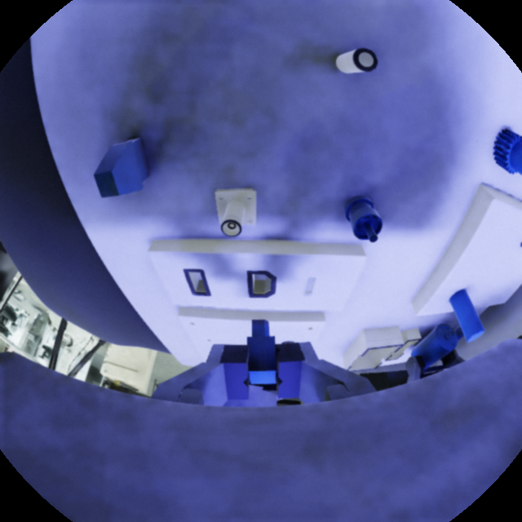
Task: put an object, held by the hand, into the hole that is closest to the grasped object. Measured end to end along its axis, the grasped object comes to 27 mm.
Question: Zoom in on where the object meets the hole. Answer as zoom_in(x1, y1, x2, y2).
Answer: zoom_in(190, 250, 350, 410)
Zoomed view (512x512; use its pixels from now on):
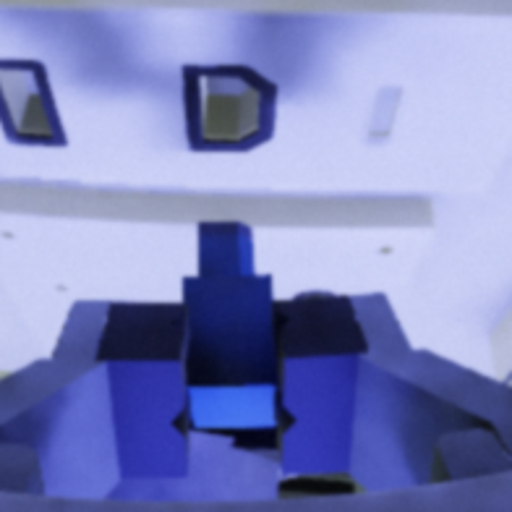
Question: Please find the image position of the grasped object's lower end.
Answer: [226, 248]
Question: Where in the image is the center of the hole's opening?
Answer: [229, 112]
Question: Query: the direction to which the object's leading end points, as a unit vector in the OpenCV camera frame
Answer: [-0.03, -0.68, 0.73]
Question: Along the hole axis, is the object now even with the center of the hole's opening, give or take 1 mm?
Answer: No
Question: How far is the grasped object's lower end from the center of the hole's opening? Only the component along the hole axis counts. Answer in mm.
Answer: 24.2 mm
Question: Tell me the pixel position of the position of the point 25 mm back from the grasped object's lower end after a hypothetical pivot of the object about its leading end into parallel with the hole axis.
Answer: [219, 398]
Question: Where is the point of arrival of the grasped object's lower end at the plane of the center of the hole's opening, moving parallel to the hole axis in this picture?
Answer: [232, 128]
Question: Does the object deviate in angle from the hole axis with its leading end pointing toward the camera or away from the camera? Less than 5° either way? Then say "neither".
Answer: neither
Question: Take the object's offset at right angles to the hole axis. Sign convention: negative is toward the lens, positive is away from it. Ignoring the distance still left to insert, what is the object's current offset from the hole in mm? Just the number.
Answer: 4.5
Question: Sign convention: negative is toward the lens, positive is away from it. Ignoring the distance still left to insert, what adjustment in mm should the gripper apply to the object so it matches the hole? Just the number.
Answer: -4.5
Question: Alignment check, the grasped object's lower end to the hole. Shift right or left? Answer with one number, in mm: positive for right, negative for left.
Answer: -0.6
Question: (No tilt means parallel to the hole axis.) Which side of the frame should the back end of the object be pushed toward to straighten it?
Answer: Left
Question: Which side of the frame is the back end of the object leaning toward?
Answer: Right
